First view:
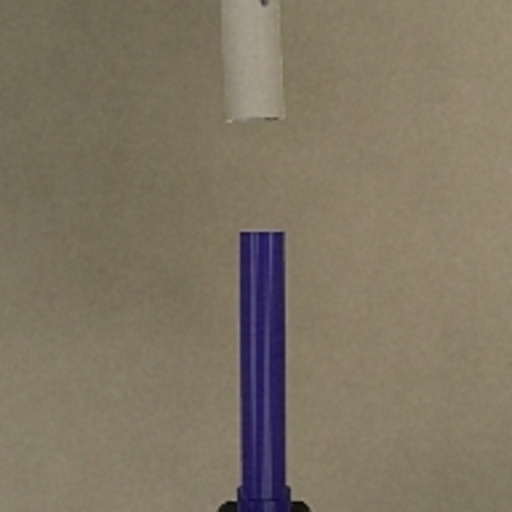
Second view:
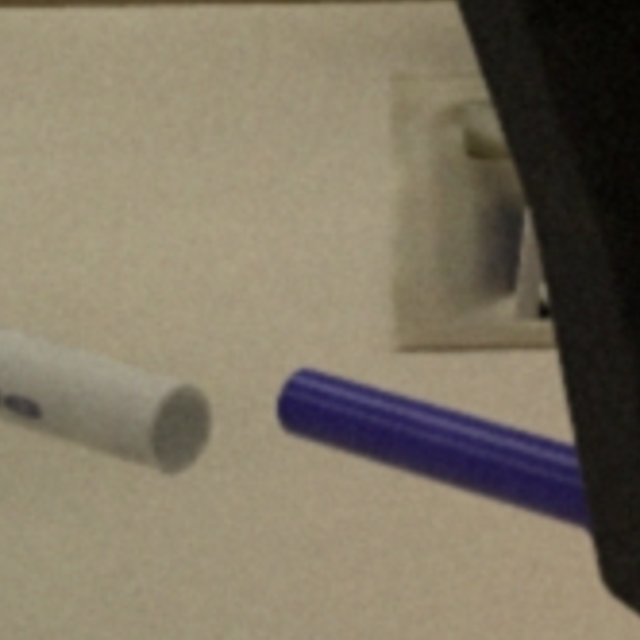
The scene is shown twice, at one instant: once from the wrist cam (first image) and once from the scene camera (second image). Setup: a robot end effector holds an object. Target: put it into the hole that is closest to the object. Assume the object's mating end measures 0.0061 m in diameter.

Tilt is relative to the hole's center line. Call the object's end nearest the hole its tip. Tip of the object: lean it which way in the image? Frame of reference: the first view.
Left
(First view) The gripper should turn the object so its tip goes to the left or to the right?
So the tip goes to the left.
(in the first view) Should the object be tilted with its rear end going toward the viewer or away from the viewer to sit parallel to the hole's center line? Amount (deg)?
1.4° away
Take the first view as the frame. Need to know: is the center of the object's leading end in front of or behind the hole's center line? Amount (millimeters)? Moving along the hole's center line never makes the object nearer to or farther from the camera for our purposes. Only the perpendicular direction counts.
6.2 mm in front
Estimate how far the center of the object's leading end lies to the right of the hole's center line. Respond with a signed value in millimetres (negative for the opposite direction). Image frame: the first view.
0.2
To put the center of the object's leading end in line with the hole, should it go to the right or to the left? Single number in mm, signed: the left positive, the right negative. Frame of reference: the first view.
0.2
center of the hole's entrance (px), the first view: (255, 119)
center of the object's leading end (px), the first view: (261, 230)
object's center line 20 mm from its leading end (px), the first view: (263, 379)
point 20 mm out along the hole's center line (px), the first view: (262, 262)
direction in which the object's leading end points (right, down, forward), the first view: [-0.01, -1.00, -0.09]
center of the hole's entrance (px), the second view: (179, 430)
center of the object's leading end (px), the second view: (301, 402)
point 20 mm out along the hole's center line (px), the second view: (344, 483)
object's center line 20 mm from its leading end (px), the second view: (468, 453)
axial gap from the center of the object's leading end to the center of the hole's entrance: 15.1 mm
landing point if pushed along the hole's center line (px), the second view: (177, 364)
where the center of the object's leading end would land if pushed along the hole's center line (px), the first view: (256, 116)
